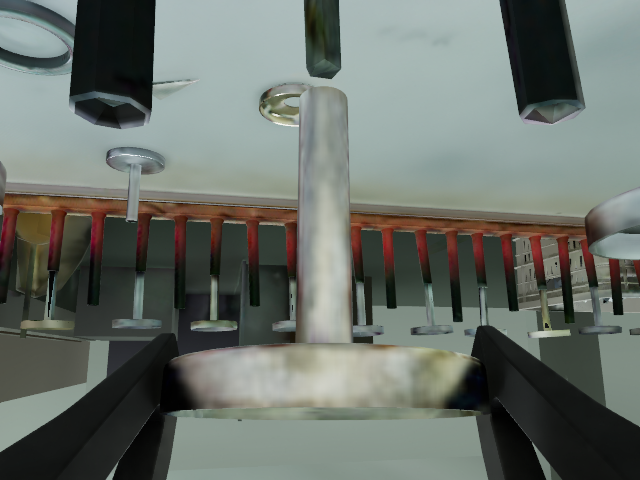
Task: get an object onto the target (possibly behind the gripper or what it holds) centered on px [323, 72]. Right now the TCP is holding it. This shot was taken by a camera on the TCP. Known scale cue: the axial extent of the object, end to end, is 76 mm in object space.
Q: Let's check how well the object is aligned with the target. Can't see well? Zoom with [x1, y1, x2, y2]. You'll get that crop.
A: [200, 20, 410, 230]
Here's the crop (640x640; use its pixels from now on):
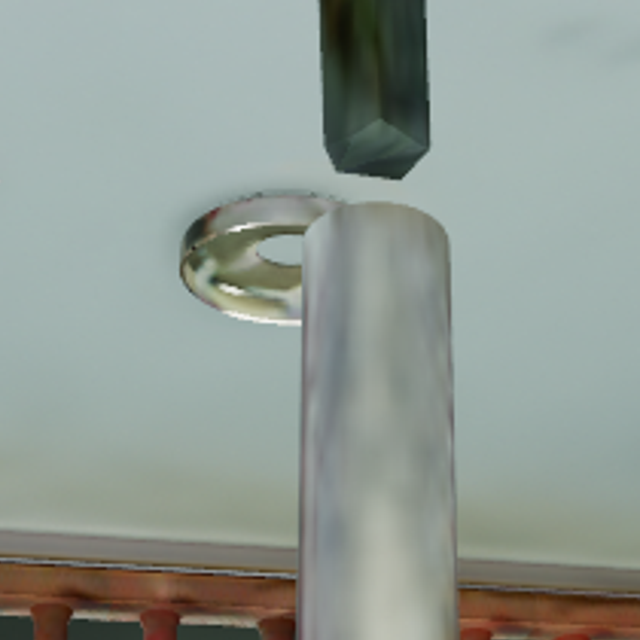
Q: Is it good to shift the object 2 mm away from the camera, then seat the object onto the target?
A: Not yet. That move goes the wrong way. Swing the object's rear end 8° away from the camera, pivoting on its leading end. Shift the object 2 mm toward the camera. Then guide it straight on.
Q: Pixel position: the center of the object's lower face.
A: [376, 247]
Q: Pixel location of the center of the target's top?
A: [377, 158]
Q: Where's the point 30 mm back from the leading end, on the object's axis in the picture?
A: [377, 575]
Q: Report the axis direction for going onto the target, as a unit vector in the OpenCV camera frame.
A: [0.00, -0.98, 0.22]
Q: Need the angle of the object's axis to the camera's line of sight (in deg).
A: 55°
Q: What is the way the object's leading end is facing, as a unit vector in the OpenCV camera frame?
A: [0.00, -0.94, 0.35]
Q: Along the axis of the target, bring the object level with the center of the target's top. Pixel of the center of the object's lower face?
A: [375, 172]
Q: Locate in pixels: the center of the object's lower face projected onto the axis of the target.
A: [377, 235]
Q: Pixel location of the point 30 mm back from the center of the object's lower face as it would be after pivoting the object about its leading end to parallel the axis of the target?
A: [377, 593]
